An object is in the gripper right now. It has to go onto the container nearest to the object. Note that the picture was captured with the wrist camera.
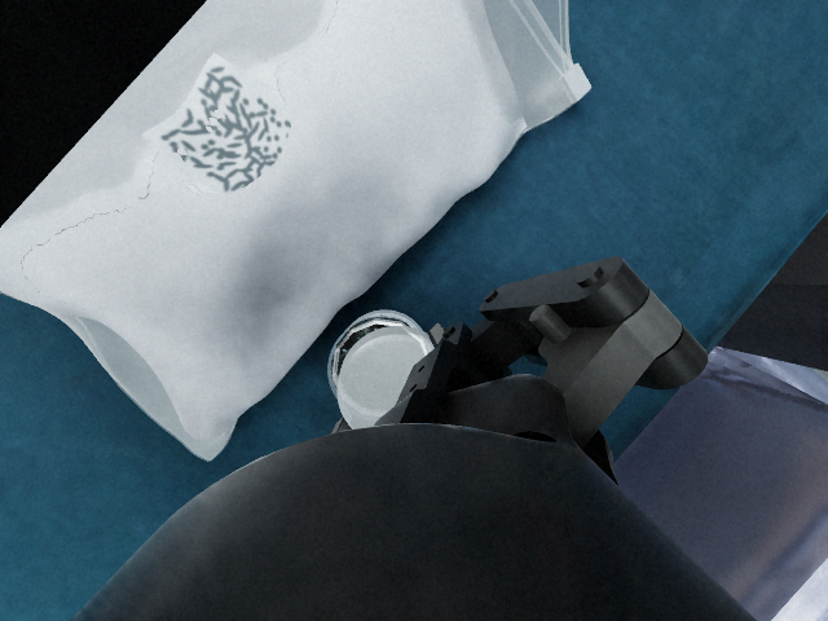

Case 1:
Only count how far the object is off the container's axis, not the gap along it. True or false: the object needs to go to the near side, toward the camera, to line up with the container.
True
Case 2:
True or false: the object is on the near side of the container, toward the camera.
False
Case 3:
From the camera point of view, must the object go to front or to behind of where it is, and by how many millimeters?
To front, 4 mm
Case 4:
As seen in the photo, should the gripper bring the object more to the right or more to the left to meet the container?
It should bring it more to the left.
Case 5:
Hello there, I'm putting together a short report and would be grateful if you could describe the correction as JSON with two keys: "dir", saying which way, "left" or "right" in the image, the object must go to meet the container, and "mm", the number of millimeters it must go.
{"dir": "left", "mm": 8}
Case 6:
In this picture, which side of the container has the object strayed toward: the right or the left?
It has strayed toward the right.
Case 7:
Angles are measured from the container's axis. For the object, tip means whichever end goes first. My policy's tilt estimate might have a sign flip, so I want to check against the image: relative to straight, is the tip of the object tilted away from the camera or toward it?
The tip is tilted toward the camera.
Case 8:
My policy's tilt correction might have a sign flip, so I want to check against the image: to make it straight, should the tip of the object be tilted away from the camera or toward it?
The tip should be tilted away from the camera.
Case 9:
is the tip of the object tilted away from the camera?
no
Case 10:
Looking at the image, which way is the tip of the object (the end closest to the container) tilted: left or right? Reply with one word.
left
